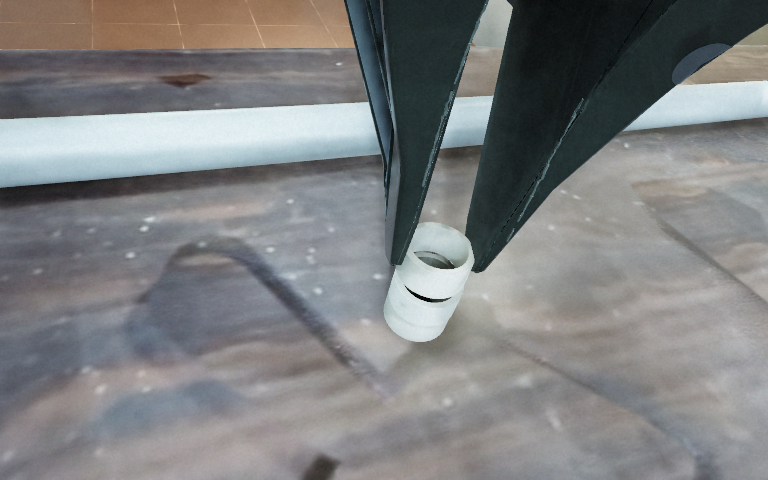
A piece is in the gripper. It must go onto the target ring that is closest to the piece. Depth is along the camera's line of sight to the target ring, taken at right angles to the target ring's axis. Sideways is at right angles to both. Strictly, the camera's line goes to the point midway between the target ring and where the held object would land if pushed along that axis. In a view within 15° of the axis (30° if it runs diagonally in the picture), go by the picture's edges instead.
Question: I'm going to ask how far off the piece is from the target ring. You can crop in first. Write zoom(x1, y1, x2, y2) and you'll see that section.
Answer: zoom(360, 210, 480, 330)
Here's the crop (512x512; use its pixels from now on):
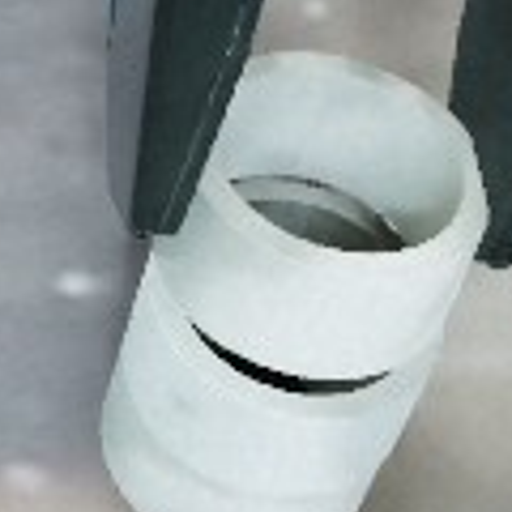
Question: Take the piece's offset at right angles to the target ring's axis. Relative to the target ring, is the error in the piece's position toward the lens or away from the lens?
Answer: Away from the lens
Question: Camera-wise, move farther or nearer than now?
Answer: Nearer
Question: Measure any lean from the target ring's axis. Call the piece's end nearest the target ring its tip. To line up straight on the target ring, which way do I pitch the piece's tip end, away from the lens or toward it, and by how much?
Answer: Away from the lens, 3.6°
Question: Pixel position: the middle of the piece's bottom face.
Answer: [300, 262]
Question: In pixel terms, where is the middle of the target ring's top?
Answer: [297, 293]
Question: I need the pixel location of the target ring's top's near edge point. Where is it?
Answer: [252, 406]
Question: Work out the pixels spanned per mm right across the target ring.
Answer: 14.5
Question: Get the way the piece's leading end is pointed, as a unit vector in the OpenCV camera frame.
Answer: [-0.18, 0.71, 0.68]
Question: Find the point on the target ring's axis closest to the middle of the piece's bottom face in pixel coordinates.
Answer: [303, 280]
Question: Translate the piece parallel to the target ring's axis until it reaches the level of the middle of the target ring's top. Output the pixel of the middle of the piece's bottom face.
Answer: [294, 275]
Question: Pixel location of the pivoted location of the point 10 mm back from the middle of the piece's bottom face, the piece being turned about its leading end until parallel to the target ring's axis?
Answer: [337, 169]
